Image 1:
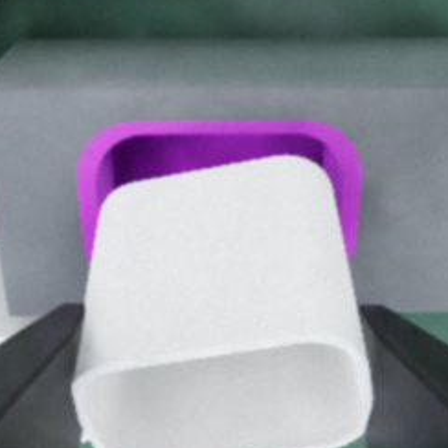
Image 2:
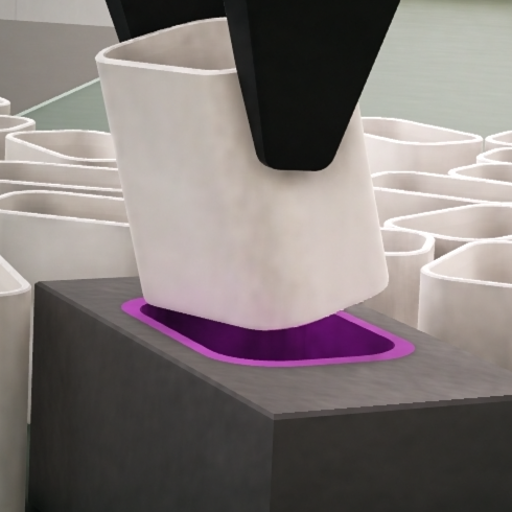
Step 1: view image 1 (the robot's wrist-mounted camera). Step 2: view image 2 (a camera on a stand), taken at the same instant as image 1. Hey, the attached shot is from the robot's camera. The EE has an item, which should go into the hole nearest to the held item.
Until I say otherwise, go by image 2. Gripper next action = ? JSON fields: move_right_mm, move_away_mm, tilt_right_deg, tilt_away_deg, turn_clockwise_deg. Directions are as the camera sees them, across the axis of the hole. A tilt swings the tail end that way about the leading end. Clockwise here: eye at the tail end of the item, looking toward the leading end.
{"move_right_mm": 0.2, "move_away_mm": 0.1, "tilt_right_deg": 13, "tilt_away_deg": 6, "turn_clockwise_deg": 12}

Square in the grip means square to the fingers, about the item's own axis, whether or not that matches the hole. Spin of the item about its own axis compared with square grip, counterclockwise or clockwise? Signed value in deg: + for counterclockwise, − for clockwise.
13
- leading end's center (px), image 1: (220, 226)
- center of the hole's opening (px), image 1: (219, 212)
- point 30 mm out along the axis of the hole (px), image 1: (222, 292)
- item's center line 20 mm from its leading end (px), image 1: (221, 303)
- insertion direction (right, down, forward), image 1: [-0.02, -0.48, 0.88]
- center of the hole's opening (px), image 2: (264, 326)
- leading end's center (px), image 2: (265, 292)
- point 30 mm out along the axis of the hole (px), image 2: (273, 144)
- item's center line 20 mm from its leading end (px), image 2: (243, 175)
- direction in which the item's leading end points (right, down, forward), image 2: [0.16, 0.95, 0.28]
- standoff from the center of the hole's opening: 5.7 mm
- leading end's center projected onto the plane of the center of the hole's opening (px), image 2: (263, 326)
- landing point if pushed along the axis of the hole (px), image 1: (219, 213)

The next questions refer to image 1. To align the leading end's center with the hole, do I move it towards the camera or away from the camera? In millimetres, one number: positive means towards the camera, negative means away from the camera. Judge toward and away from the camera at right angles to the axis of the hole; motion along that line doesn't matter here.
0.2

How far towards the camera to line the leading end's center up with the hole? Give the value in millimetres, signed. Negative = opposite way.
0.2

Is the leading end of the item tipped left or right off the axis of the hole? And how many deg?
1° right
